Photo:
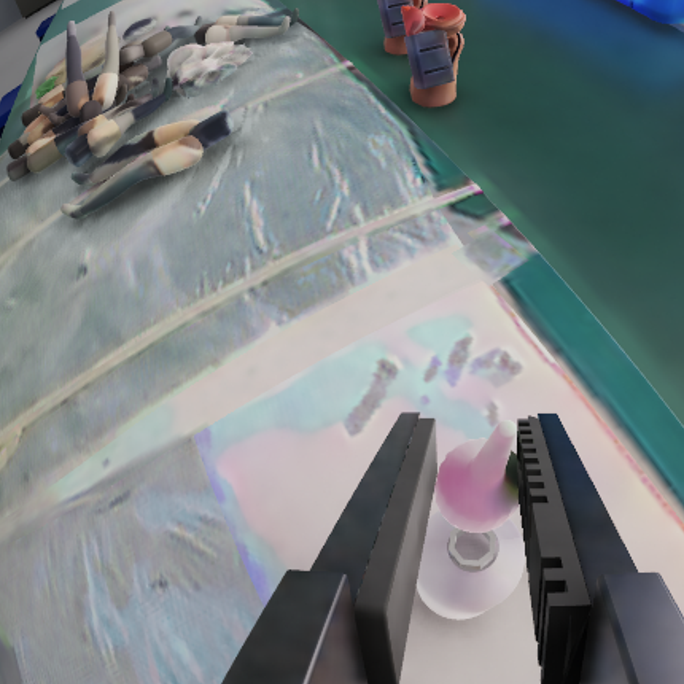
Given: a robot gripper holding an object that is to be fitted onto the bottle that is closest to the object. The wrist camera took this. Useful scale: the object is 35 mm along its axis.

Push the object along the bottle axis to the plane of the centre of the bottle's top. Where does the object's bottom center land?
(475, 533)

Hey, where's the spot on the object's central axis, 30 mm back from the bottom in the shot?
(498, 439)

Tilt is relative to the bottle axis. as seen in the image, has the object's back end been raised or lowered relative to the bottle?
it's been lowered.

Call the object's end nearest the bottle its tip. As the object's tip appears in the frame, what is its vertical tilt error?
Tip tilted up

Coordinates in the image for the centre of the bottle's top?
(472, 542)

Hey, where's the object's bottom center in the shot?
(475, 492)

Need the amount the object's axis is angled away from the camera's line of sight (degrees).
16°

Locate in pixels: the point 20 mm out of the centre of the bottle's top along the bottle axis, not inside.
(471, 524)

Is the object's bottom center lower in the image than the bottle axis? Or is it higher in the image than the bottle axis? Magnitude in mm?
Higher, 3 mm

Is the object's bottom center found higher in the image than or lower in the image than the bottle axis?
Higher

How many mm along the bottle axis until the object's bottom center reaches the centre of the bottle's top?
Hard to tell when looking along the axis: about 32 to 46 mm. A look from the side would help.

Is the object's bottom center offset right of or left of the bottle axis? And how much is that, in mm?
Right, 1 mm

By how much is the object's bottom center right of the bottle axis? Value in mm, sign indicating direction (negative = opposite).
1

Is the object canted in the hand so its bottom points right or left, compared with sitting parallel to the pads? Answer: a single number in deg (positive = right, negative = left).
-7
